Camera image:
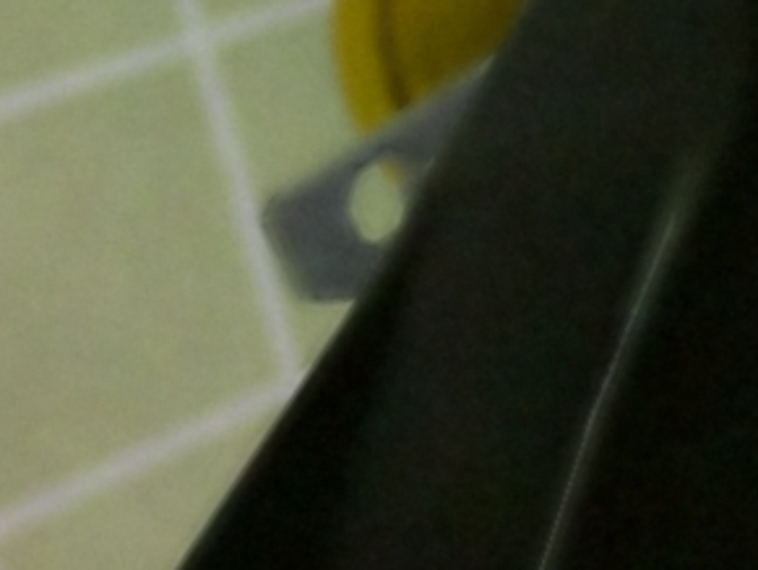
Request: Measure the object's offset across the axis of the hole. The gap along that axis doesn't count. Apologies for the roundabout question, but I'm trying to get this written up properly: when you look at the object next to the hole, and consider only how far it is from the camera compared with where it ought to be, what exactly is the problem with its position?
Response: It's too close to the camera
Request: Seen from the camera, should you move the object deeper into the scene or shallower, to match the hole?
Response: Deeper
